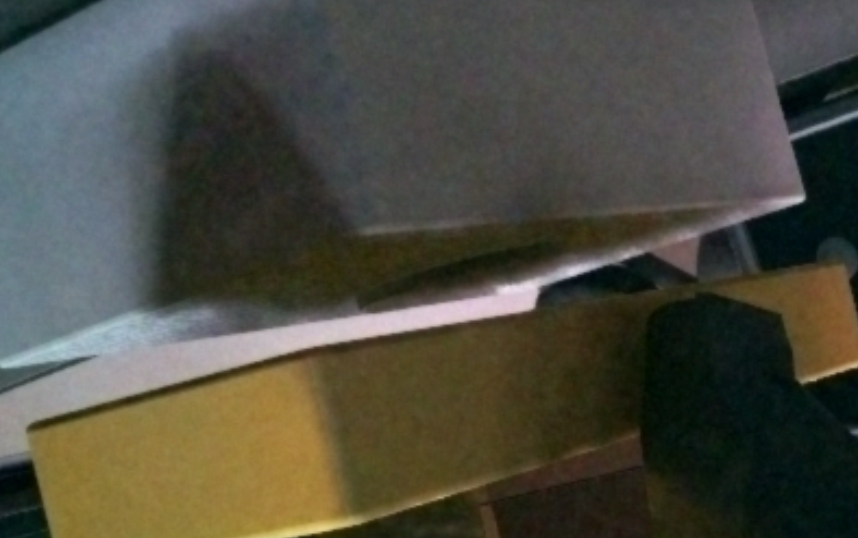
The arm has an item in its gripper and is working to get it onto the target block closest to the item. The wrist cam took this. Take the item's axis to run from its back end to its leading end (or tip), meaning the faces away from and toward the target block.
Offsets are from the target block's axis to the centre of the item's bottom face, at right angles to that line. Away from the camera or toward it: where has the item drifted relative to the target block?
Toward it
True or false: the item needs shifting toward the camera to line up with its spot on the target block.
False
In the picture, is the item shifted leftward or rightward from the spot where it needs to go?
It's shifted rightward.
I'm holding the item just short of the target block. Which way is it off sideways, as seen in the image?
Right.
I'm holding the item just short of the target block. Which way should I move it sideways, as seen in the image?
Left.
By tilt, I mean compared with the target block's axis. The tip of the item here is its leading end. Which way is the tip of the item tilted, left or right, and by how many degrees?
Right, 2.0 degrees
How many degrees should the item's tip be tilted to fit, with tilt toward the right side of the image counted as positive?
-2.0°
